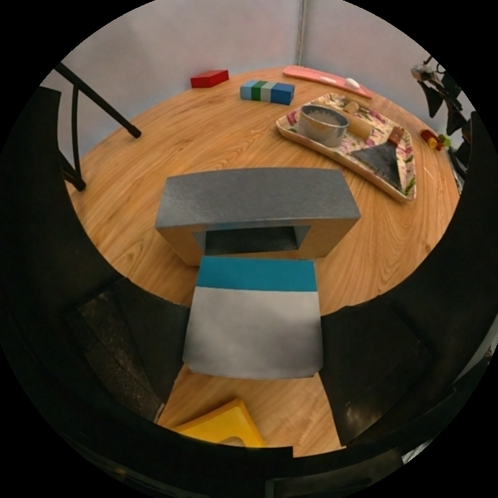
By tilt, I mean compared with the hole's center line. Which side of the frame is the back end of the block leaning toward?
Left

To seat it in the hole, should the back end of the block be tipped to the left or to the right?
right

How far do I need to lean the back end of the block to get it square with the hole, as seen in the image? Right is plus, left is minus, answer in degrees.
6°

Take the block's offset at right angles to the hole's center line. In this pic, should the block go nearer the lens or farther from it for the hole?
Nearer

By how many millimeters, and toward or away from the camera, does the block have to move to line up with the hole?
11 mm toward the camera.

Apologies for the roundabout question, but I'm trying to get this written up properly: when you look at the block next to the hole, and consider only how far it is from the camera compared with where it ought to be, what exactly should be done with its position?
Move it closer to the camera

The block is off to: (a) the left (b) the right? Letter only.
b

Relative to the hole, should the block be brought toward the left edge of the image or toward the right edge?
It should be brought toward the left edge.

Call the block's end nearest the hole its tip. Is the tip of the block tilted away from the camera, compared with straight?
Yes

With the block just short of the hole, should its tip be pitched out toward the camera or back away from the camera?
Out toward the camera

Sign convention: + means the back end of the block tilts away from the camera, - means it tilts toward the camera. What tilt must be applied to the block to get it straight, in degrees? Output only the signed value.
+12
